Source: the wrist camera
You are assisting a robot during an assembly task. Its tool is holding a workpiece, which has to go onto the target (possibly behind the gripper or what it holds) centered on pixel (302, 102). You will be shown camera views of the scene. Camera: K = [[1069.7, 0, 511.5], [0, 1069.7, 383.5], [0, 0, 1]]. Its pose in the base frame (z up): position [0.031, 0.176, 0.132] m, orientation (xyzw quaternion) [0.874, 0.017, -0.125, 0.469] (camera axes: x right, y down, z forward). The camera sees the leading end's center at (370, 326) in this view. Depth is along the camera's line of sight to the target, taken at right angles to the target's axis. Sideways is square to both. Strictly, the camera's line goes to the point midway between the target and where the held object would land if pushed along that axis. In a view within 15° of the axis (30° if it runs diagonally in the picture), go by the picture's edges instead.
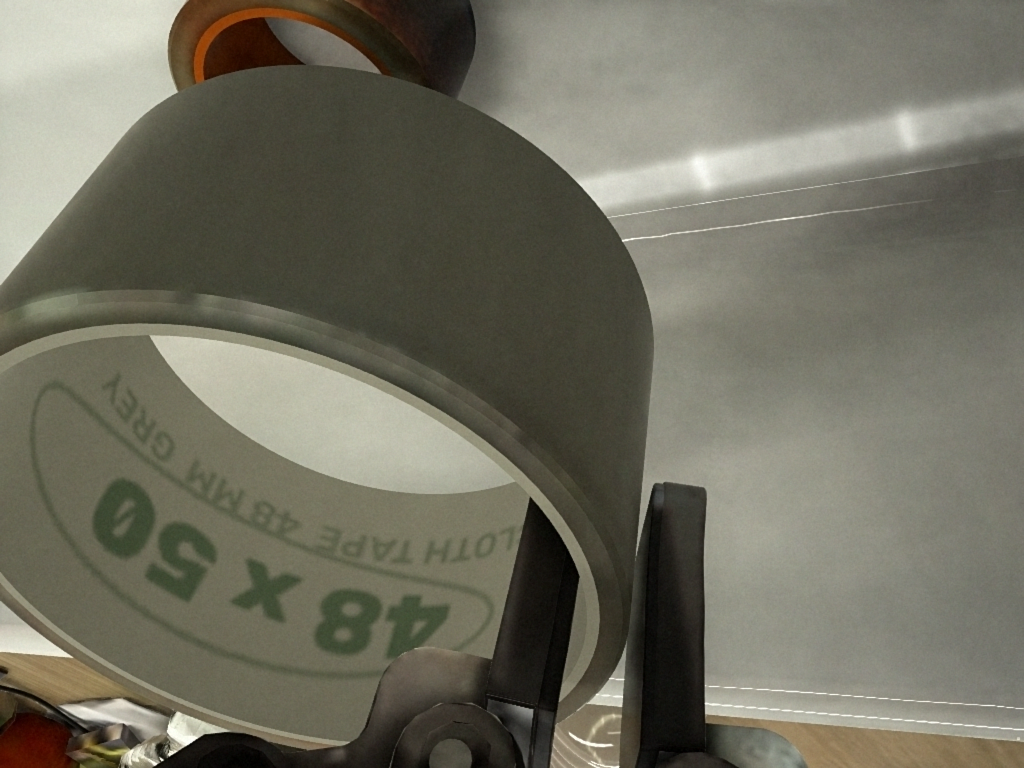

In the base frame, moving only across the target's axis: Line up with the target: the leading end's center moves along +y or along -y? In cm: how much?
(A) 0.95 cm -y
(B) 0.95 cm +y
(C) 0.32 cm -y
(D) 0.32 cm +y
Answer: B
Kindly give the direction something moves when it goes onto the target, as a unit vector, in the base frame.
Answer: [0.00, 0.00, -1.00]
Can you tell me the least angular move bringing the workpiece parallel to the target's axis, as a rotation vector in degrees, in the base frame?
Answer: [13, -5, 0]
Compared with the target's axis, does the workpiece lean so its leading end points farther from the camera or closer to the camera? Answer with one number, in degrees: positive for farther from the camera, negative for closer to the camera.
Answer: 14
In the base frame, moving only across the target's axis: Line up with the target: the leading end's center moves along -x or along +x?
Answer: -x
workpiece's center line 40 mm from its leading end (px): (291, 528)
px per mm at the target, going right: 6.2
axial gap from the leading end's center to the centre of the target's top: 3.67 cm
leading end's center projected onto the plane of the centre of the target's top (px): (435, 157)
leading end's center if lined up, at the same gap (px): (219, 267)
